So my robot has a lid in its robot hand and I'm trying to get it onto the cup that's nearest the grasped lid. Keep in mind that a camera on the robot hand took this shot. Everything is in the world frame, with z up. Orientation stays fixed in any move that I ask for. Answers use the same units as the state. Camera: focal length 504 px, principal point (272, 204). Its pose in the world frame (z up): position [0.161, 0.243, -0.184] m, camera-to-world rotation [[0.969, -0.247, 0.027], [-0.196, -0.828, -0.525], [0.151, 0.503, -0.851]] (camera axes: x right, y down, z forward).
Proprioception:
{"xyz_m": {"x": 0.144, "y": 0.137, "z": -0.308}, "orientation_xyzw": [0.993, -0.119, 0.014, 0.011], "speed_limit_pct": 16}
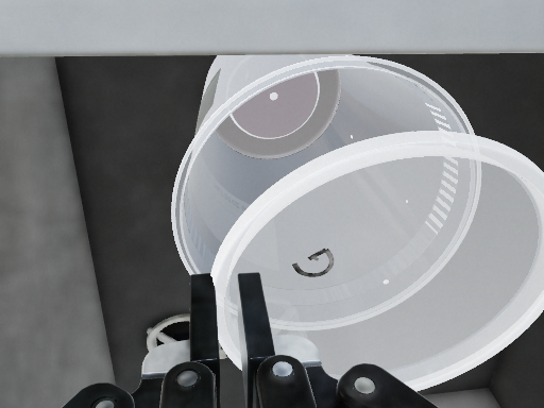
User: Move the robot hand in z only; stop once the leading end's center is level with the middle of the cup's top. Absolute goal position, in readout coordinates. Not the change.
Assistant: {"x": 0.144, "y": 0.137, "z": -0.335}
